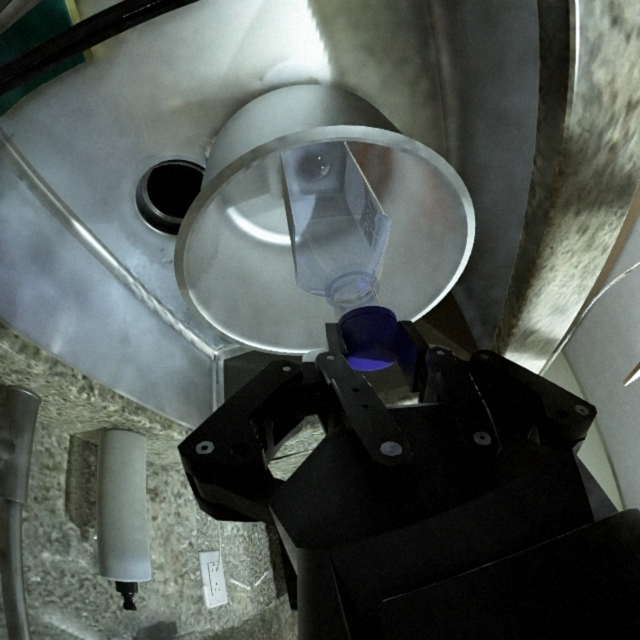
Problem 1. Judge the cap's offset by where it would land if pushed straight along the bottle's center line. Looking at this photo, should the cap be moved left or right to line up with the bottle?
It should be moved left.
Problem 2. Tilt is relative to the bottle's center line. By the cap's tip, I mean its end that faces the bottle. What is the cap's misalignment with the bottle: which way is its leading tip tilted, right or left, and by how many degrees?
Right, 7 degrees
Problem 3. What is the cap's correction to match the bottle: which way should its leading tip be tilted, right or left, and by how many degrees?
Left, 7 degrees
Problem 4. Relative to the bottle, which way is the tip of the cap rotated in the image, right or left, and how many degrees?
Right, 7 degrees
